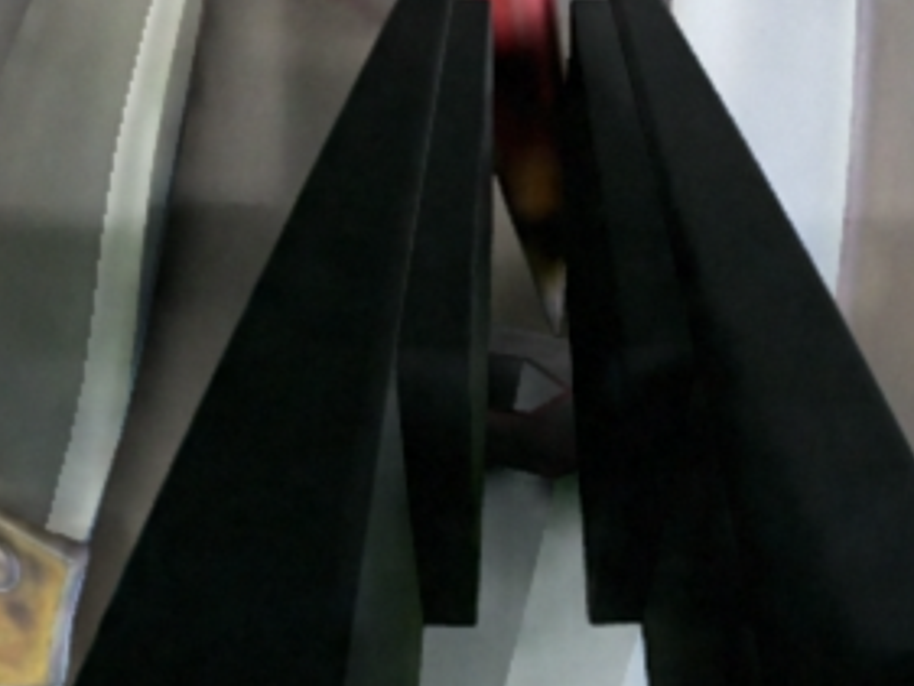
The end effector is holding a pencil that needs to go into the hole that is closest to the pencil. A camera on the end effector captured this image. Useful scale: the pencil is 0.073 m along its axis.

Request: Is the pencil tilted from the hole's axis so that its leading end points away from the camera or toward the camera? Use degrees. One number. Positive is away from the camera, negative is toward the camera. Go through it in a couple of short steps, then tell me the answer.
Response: If it were straight, the pencil would be seen about 72° from end-on
It's seen about 67° from end-on
Its tail end leans 72 - 67 = 5° toward the camera, so its leading end points away from the camera
Final answer: 5
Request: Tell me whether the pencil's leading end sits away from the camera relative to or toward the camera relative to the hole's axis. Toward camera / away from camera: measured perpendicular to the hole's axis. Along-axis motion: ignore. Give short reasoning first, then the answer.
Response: Leading end at (555, 333), hole at (487, 378)
Gap along the axis ≈ 1.6 mm
Pushed straight in, it lands at (551, 350)
Its miss has a component of 39.2 px away from the camera
Scale that way ≈ 4.07 px/mm
Offset = 39.2 / 4.07 = 9.6 mm
Final answer: Away
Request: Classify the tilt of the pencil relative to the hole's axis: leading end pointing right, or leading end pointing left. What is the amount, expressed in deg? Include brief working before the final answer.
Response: Leading end at (555, 333)
20 mm back along its center line: (527, 111)
If it were straight, that would be at (599, 111)
The difference has a component of 69.9 px left
At about 11.93 px/mm, that's 69.9 / 11.93 = 5.9 mm
Its tail end leans asin(5.9 / 20) = 17° that way, so its leading end points right
Final answer: Right, 17 deg
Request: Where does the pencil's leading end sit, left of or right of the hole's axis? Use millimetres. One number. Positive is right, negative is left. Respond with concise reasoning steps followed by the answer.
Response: Leading end at (555, 333), hole at (487, 378)
Gap along the axis ≈ 1.6 mm
Pushed straight in, it lands at (551, 350)
Its miss has a component of 57.6 px right
Scale that way ≈ 12.09 px/mm
Offset = 57.6 / 12.09 = 4.8 mm
Final answer: 4.8
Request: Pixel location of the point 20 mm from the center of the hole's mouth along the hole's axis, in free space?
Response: (534, 130)
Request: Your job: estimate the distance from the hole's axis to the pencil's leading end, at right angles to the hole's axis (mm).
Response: 10.7 mm
